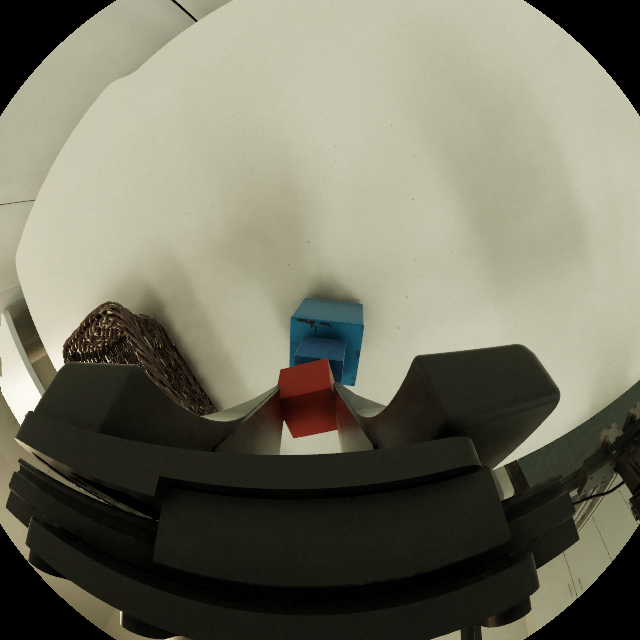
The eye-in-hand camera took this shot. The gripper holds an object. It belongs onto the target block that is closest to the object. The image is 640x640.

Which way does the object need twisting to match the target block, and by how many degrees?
Clockwise, 18°
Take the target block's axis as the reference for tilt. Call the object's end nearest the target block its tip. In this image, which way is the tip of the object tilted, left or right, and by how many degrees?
Left, 10 degrees
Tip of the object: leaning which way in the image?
Left
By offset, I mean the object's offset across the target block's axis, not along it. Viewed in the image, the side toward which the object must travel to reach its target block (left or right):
Right
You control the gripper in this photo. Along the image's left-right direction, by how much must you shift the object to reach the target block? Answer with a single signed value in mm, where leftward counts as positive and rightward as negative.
-3.3 mm
